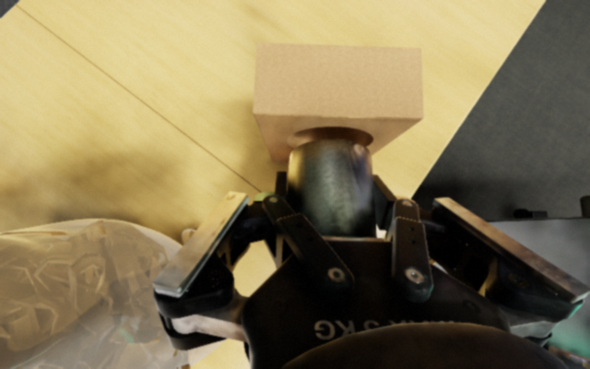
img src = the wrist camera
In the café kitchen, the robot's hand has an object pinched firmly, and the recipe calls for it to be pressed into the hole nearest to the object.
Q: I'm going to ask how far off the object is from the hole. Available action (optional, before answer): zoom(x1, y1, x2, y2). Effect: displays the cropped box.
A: zoom(230, 100, 380, 250)
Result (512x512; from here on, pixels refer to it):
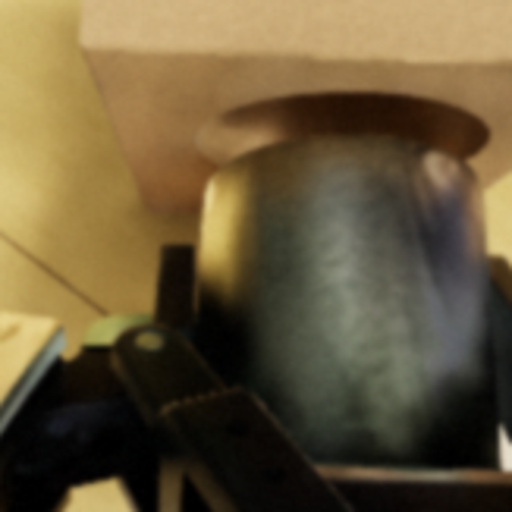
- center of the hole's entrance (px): [338, 145]
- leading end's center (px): [340, 187]
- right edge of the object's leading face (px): [480, 186]
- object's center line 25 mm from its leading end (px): [339, 303]
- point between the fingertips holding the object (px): [327, 282]
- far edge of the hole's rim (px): [338, 183]
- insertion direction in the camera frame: [0.03, -0.99, 0.12]
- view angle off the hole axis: 73 degrees
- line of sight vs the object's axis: 69 degrees
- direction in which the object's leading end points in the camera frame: [0.05, -0.97, 0.24]
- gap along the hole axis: 8 mm
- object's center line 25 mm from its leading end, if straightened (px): [339, 306]
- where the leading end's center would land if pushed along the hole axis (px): [341, 150]
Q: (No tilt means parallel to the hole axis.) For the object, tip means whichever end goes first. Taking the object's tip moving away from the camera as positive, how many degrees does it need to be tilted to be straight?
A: -7°
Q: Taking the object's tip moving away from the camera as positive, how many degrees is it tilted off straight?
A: 7°
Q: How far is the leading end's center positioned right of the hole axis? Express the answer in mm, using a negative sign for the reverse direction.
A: +1
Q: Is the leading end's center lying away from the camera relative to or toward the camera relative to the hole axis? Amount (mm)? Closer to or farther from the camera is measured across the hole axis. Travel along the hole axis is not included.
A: away, 3 mm
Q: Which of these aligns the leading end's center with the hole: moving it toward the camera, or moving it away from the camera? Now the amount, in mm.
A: toward, 3 mm
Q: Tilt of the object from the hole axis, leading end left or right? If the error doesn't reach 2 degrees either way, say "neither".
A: neither
